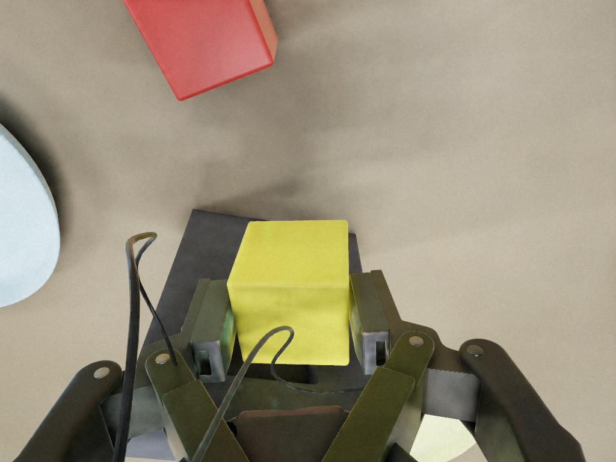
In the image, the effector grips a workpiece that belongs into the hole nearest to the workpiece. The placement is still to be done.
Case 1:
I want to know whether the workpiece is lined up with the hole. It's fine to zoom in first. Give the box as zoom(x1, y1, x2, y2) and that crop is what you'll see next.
zoom(160, 172, 450, 462)
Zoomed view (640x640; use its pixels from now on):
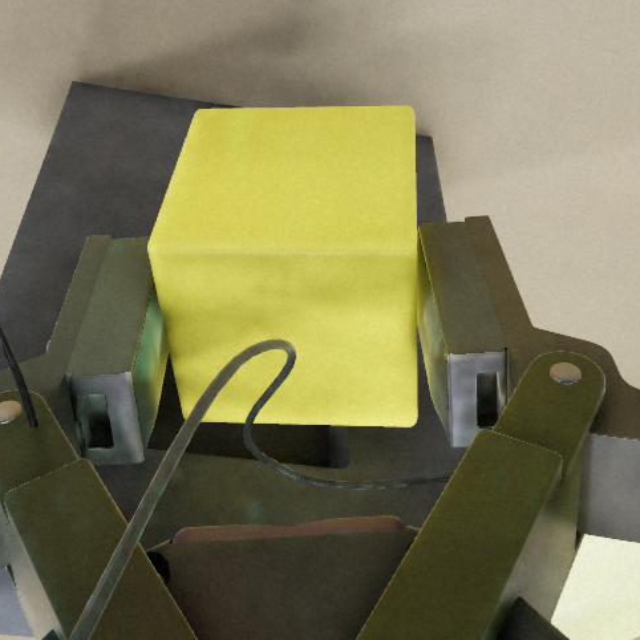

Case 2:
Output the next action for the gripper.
Tilt the workpiece's rear end 15° to the right, pivoting on its leading end. Turn it 5° anticlockwise, as seen from its rear end. Move the workpiece 16.0 mm to the left and 2.9 mm toward the viewer. Then slide it straight in.

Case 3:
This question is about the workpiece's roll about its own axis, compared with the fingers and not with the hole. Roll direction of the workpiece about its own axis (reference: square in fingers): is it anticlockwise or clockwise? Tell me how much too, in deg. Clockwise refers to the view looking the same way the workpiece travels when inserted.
6° clockwise

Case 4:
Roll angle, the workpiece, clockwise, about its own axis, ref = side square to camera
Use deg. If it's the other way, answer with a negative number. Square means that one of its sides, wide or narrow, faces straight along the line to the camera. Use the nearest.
9

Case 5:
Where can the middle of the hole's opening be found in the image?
[233, 357]

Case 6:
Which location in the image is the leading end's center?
[308, 342]

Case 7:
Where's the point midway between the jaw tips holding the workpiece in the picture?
[293, 253]

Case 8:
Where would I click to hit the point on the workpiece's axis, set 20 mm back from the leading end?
[302, 277]

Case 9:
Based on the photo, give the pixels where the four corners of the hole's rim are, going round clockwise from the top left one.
[134, 261], [342, 288], [349, 470], [96, 443]

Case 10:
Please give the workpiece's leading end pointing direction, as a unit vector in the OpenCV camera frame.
[0.06, 0.83, 0.55]

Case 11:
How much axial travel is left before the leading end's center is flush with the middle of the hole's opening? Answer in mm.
8.0 mm

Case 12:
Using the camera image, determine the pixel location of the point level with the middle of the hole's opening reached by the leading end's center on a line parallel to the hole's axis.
[302, 364]

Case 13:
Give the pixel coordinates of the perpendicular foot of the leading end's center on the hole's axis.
[238, 334]
